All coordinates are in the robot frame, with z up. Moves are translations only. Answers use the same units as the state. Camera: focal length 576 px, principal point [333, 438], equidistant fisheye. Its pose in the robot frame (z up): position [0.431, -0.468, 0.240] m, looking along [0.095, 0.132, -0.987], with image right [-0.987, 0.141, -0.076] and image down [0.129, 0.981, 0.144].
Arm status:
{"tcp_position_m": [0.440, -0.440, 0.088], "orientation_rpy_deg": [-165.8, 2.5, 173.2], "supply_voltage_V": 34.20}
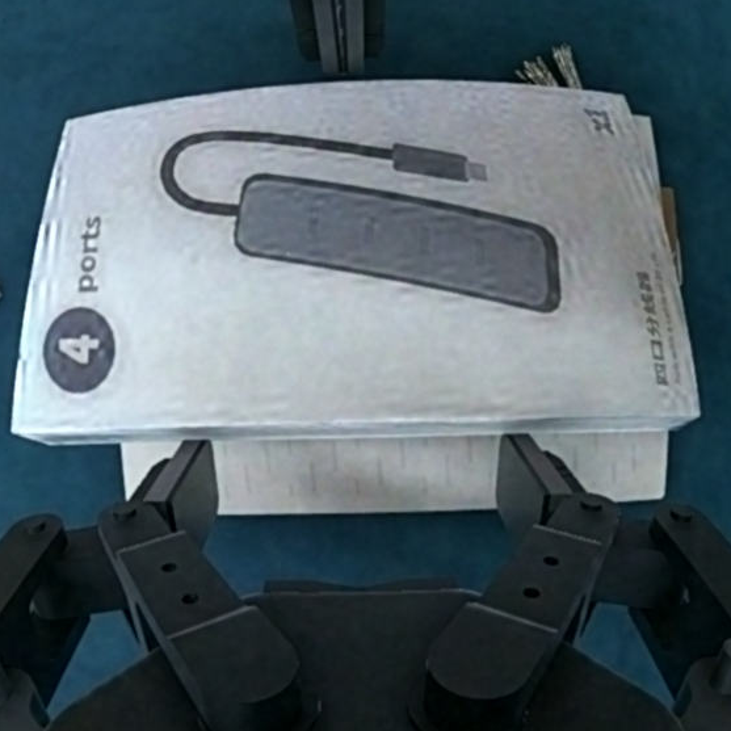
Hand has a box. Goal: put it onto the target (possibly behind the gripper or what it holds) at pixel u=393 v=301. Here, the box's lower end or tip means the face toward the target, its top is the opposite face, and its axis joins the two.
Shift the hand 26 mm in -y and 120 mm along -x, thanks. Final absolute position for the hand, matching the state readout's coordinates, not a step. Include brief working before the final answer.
Now at [0.440, -0.440, 0.088]
Move by [-0.120, -0.026, 0.000]
x: 0.440 - 0.120 = 0.320
y: -0.440 - 0.026 = -0.466
z: 0.088 + 0.000 = 0.088
So: [0.320, -0.466, 0.088]
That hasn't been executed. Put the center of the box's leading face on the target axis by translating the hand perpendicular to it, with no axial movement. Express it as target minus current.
[-0.010, 0.012, 0.000]
